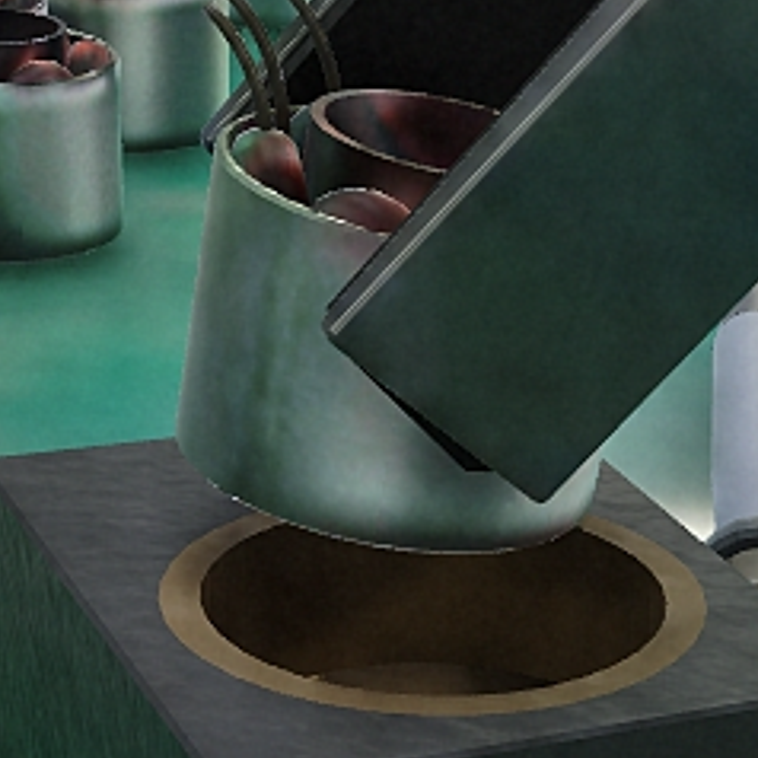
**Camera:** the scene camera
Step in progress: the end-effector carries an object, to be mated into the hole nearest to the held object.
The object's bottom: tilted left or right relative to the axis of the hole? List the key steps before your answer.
Bottom at [385, 463]
30 mm back along its center line: [432, 198]
If it were straight, that would be at [389, 192]
The difference has a component of 43.1 px right
At about 9.77 px/mm, that's 43.1 / 9.77 = 4.4 mm
Its rear end leans asin(4.4 / 30) = 8° that way, so its bottom points left
=> Left
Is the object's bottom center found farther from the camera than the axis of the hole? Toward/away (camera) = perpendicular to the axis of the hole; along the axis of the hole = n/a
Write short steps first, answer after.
Bottom at [385, 463], hole at [435, 593]
Gap along the axis ≈ 11.0 mm
Pushed straight in, it lands at [384, 556]
Its miss has a component of 35.6 px farther from the camera
Scale that way ≈ 3.75 px/mm
Offset = 35.6 / 3.75 = 9.5 mm
=> Yes
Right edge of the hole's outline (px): [666, 599]
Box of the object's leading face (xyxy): [173, 379, 590, 556]
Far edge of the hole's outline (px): [435, 504]
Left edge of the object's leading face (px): [174, 428]
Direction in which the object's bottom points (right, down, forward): [-0.22, 0.87, 0.44]
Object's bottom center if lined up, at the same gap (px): [437, 498]
